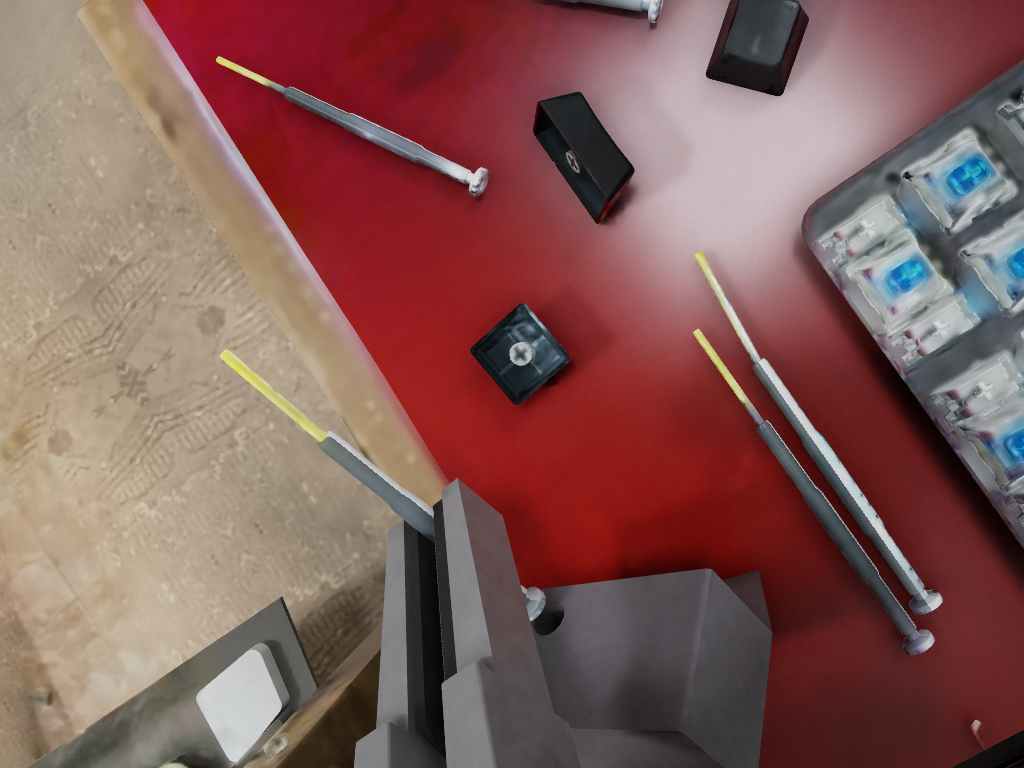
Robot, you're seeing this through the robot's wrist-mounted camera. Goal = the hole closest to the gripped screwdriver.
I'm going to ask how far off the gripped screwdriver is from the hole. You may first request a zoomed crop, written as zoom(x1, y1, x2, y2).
zoom(480, 570, 580, 670)
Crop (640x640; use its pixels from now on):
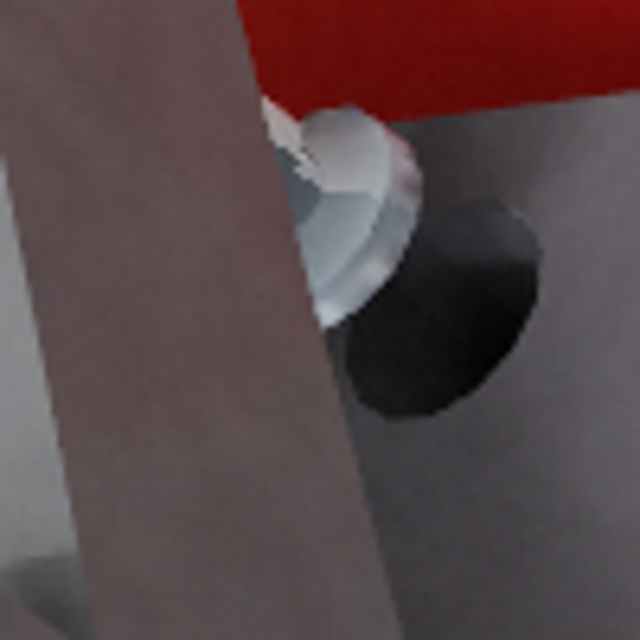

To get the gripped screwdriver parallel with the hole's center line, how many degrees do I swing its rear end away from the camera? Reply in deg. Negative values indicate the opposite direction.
0

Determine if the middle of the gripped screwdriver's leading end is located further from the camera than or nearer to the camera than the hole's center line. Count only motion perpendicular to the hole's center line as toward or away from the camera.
Further

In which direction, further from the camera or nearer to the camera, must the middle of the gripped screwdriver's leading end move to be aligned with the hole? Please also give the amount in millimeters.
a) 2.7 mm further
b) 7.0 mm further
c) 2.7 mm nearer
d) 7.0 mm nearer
c
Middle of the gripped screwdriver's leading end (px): (342, 238)
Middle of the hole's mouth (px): (442, 307)
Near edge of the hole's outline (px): (505, 360)
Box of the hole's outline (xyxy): [347, 199, 539, 418]
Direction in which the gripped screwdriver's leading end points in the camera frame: [0.64, 0.63, 0.44]
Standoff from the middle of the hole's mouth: 2.7 mm
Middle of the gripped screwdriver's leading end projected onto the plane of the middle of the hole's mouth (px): (394, 282)
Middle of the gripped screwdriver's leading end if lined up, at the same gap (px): (390, 262)
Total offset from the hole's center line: 2.7 mm
